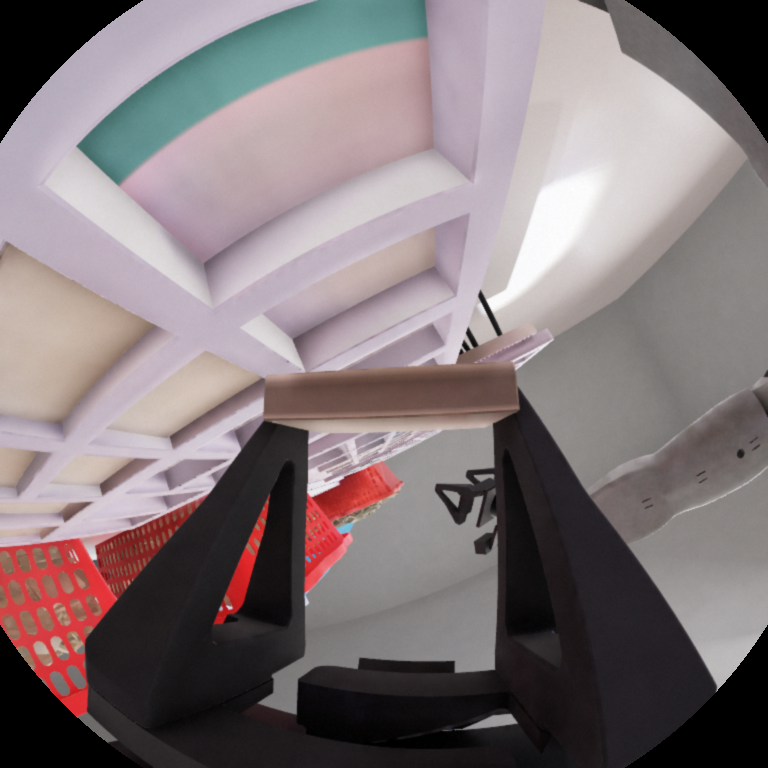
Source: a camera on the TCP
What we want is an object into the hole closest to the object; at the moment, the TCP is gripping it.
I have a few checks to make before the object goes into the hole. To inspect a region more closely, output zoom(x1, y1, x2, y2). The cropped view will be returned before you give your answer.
zoom(130, 90, 560, 520)
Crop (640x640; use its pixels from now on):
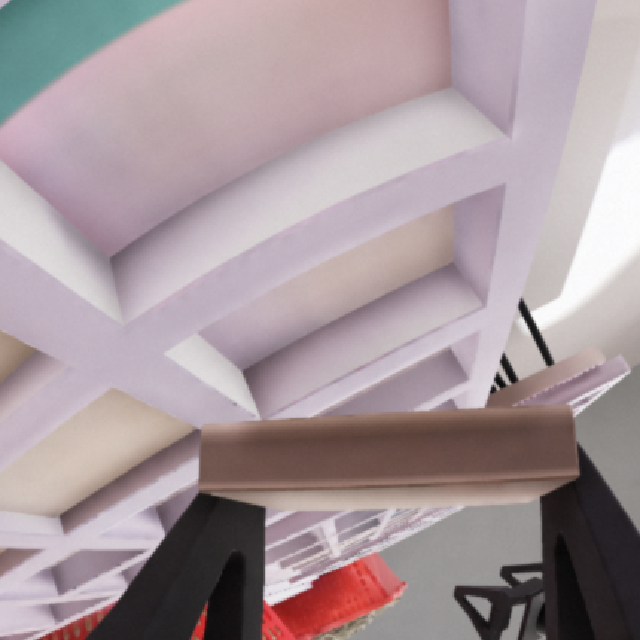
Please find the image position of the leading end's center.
(392, 442)
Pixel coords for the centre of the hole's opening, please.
(357, 320)
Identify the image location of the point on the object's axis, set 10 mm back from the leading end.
(394, 500)
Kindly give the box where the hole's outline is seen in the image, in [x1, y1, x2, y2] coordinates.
[160, 181, 502, 422]
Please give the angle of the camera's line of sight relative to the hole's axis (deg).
62 degrees
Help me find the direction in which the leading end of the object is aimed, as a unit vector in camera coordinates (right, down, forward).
[-0.02, -0.97, 0.22]
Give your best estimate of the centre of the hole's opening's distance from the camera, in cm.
8.4 cm
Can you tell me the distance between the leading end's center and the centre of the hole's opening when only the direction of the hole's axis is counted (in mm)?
22 mm
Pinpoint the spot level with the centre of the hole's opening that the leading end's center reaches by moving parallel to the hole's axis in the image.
(339, 340)
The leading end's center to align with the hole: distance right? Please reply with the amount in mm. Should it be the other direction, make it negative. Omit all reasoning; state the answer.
4
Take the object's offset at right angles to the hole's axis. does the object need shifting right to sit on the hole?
yes
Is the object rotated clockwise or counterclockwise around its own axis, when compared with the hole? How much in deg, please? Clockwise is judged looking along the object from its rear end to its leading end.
0 degrees
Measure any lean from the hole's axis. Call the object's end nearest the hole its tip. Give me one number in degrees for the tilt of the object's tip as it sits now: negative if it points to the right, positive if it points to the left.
-25°
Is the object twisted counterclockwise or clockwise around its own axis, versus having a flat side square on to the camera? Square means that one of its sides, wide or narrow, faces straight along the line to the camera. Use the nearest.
Counterclockwise
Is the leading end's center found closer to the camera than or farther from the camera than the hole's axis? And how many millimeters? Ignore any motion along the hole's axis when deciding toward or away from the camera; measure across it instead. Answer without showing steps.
Farther, 3 mm
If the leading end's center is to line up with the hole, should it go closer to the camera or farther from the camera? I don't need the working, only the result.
Closer
